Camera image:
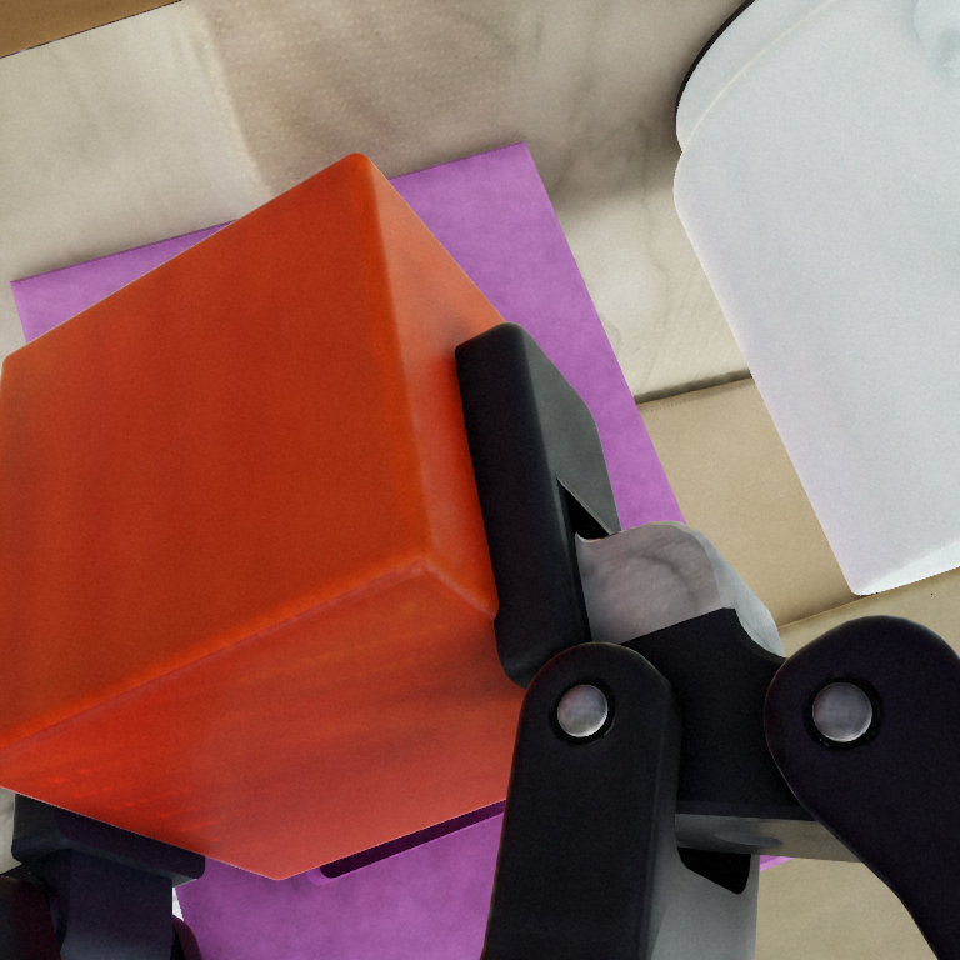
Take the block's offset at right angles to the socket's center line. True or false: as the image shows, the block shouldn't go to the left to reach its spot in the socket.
True
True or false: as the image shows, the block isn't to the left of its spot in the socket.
False
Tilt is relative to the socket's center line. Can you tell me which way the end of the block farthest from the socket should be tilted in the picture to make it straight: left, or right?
Right
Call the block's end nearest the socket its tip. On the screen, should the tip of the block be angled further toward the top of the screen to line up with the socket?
Yes
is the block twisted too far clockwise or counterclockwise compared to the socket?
clockwise
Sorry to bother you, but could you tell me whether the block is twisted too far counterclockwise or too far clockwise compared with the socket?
Clockwise
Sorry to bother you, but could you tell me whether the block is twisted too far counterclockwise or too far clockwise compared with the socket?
Clockwise
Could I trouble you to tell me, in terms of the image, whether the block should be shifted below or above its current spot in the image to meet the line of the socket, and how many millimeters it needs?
Above, 2.1 mm
